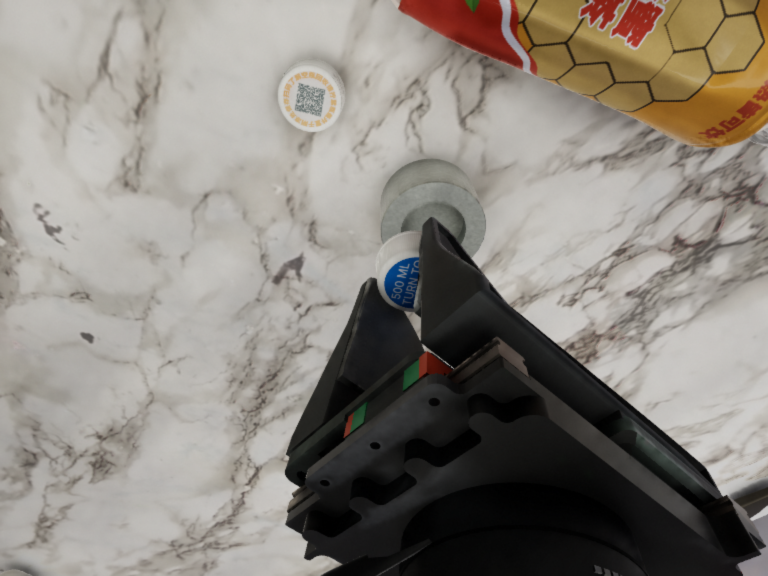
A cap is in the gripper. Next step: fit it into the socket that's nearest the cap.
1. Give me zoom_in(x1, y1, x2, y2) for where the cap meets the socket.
zoom_in(320, 140, 520, 340)
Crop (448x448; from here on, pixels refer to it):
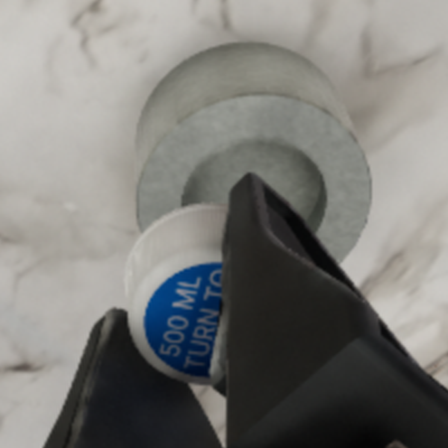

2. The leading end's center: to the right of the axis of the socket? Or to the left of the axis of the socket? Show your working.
Leading end at [208, 275], socket at [253, 205]
Gap along the axis ≈ 40.8 mm
Pushed straight in, it lands at [196, 177]
Its miss has a component of 51.9 px to the left
Scale that way ≈ 4.59 px/mm
Offset = 51.9 / 4.59 = 11.3 mm
Final answer: left

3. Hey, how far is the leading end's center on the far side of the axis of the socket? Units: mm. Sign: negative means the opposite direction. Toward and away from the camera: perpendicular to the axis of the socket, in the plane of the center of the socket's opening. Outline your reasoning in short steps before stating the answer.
Leading end at [208, 275], socket at [253, 205]
Gap along the axis ≈ 40.8 mm
Pushed straight in, it lands at [196, 177]
Its miss has a component of 37.5 px nearer to the camera
Scale that way ≈ 4.07 px/mm
Offset = 37.5 / 4.07 = 9.2 mm
Final answer: -9.2

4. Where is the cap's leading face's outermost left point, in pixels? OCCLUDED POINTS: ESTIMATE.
[126, 289]

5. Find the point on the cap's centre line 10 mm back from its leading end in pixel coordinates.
[212, 306]

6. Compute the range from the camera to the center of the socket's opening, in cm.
23.8 cm

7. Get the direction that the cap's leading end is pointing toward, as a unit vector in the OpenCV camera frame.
[-0.01, -0.58, 0.81]

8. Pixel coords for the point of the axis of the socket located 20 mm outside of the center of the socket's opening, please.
[263, 250]

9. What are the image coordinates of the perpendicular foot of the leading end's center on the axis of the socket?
[274, 306]
